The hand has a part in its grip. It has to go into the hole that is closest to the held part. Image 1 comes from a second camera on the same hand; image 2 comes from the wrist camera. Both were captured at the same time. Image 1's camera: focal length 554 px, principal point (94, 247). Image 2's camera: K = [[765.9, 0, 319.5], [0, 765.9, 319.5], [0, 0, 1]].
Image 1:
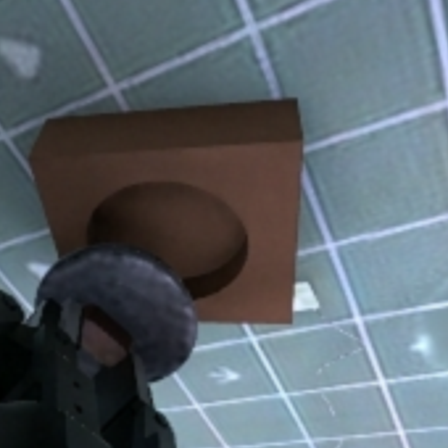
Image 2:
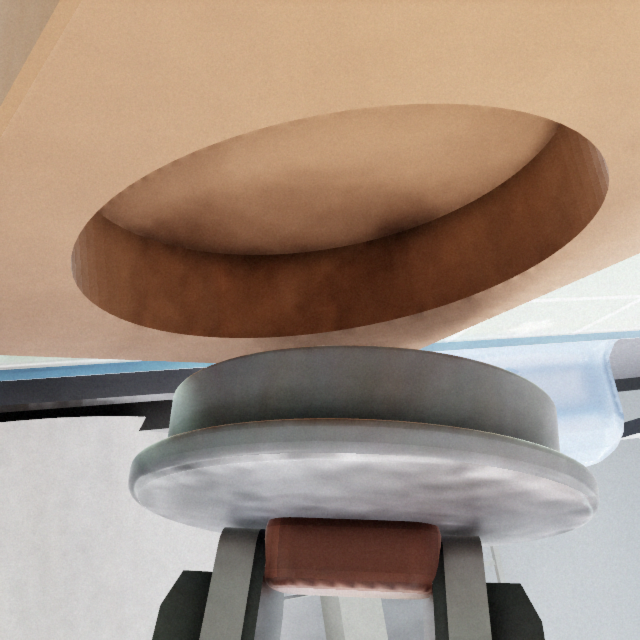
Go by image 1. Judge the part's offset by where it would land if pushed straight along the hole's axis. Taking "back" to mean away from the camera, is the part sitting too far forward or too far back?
too far back

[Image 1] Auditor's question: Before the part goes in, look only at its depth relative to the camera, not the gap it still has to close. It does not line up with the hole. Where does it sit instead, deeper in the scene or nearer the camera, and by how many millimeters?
Deeper in the scene, 18 mm

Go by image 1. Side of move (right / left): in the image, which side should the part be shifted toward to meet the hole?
Right

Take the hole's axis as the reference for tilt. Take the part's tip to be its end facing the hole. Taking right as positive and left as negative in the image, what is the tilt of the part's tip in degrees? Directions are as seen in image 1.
5°

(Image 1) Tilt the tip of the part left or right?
Left

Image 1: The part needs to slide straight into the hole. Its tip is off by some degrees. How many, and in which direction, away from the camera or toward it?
13 degrees, away from the camera.
